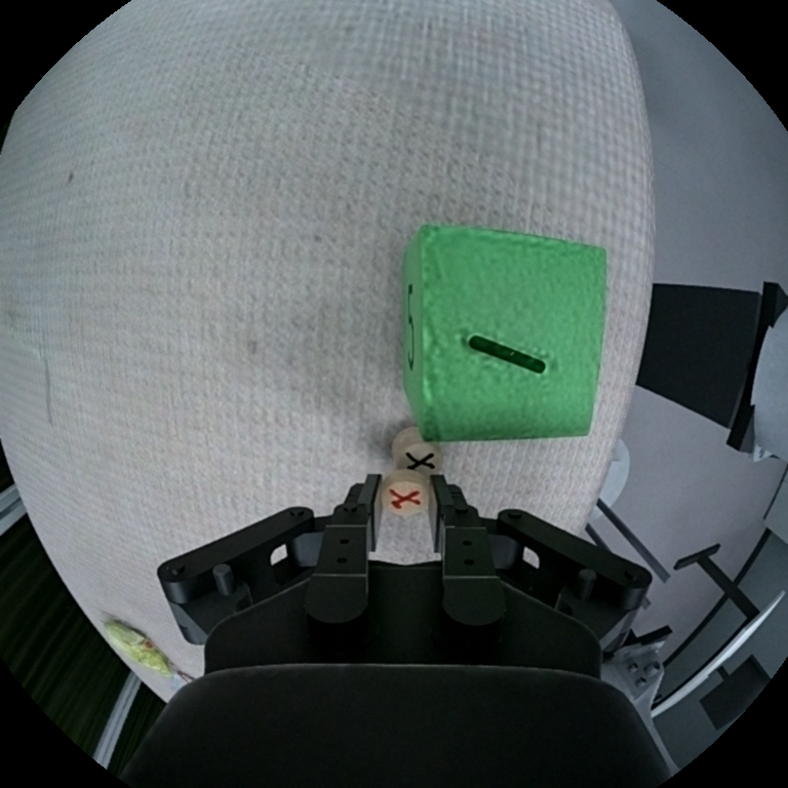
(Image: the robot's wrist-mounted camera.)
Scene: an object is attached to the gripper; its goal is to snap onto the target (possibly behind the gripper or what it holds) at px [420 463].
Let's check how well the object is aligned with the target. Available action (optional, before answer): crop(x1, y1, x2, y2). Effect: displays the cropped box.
crop(330, 420, 470, 560)
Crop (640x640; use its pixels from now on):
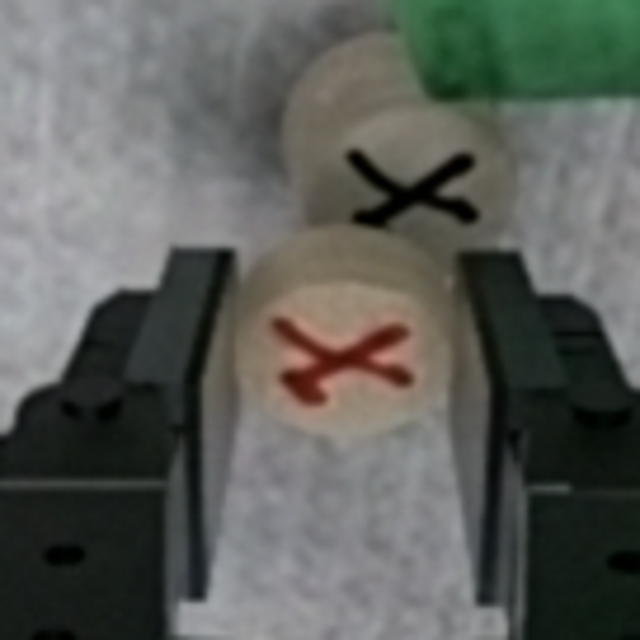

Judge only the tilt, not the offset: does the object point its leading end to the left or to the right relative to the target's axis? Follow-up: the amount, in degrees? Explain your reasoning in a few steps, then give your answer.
Leading end at (345, 303)
10 mm back along its center line: (344, 364)
If it were straight, that would be at (352, 354)
The difference has a component of 9.8 px to the left
At about 9.63 px/mm, that's 9.8 / 9.63 = 1.0 mm
Its back end leans asin(1.0 / 10) = 6° that way, so its leading end points to the right
Answer: Right, 6°

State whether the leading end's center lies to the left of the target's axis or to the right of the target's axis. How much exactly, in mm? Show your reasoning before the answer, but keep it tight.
Leading end at (345, 303), target at (412, 201)
Gap along the axis ≈ 3.7 mm
Pushed straight on, it lands at (342, 285)
Its miss has a component of 84.0 px to the left
Scale that way ≈ 9.08 px/mm
Offset = 84.0 / 9.08 = 9.3 mm
Answer: Left, 9.3 mm

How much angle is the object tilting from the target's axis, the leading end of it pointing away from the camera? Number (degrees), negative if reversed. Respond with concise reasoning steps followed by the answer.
Leading end at (345, 303)
10 mm back along its center line: (344, 364)
If it were straight, that would be at (352, 354)
The difference has a component of 9.0 px further from the camera
At about 7.65 px/mm, that's 9.0 / 7.65 = 1.2 mm
Its back end leans asin(1.2 / 10) = 7° that way, so its leading end points nearer to the camera
Answer: -7

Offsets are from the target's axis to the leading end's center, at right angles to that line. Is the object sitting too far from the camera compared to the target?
Yes
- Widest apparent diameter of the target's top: 215 px
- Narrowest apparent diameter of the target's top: 181 px
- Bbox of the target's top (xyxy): [306, 105, 518, 291]
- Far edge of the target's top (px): (427, 289)
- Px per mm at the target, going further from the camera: 7.8
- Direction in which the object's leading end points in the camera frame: [0.04, -0.42, 0.91]
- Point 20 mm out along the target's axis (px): (436, 300)
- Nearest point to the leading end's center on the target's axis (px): (416, 218)
